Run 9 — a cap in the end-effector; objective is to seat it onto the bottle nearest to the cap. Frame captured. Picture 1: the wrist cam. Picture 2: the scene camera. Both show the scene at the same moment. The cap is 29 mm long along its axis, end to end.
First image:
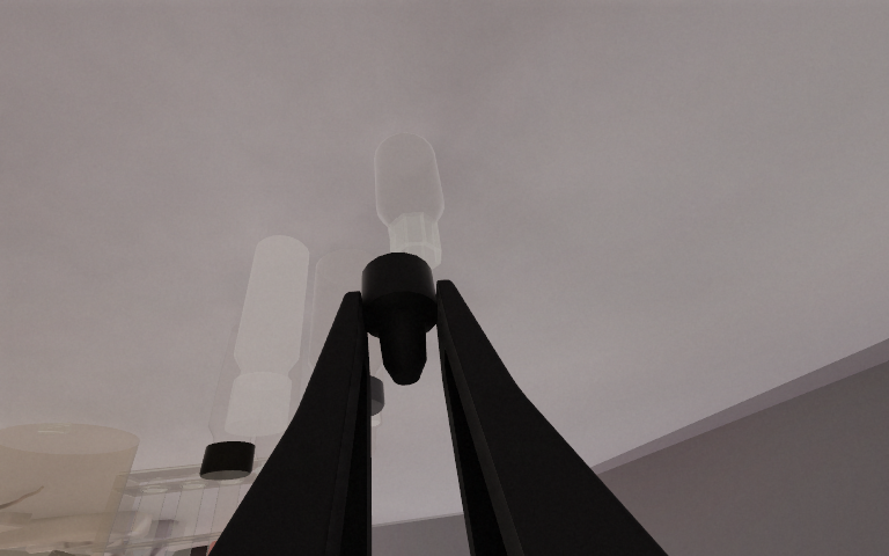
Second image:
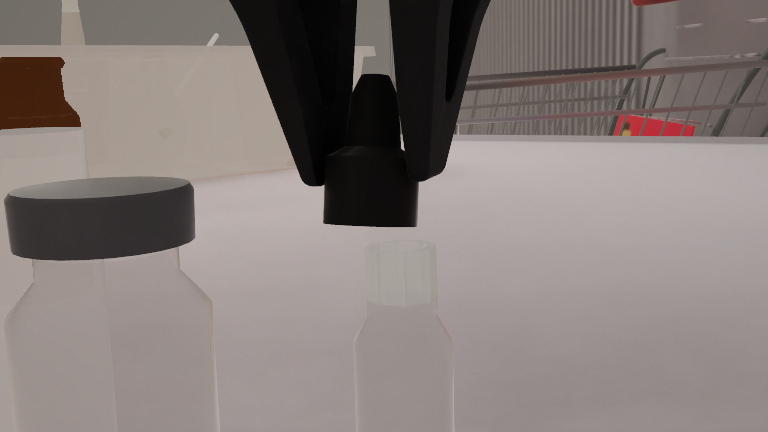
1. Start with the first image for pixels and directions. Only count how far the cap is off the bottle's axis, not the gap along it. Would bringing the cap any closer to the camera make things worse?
No

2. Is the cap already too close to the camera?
No

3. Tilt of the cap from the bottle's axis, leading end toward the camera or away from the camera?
away

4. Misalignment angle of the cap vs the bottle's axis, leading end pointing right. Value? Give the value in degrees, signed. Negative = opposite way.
0

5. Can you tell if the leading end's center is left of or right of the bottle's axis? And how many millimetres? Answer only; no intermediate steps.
left, 5.4 mm

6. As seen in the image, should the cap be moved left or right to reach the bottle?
Right

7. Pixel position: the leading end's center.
(397, 278)

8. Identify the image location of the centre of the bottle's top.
(416, 259)

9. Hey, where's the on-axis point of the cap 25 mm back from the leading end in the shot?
(403, 361)

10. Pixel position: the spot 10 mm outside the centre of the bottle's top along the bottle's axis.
(419, 290)

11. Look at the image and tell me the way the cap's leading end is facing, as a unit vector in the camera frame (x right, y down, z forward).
[-0.14, -0.70, 0.70]

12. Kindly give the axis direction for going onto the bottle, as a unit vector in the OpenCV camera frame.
[-0.13, -0.80, 0.58]

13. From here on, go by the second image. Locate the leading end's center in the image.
(370, 225)

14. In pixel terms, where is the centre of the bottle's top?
(399, 245)

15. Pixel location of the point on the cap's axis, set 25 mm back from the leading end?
(373, 97)

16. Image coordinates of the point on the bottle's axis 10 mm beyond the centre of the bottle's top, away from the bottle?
(398, 195)

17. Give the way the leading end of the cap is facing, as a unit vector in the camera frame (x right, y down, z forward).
[-0.02, 1.00, 0.02]

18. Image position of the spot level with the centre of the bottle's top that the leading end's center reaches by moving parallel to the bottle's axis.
(370, 246)

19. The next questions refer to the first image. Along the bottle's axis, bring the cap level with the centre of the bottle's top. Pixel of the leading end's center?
(396, 265)

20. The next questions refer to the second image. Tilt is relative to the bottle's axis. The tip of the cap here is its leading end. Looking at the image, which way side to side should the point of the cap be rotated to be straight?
Right

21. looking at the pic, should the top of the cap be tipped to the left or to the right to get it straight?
left
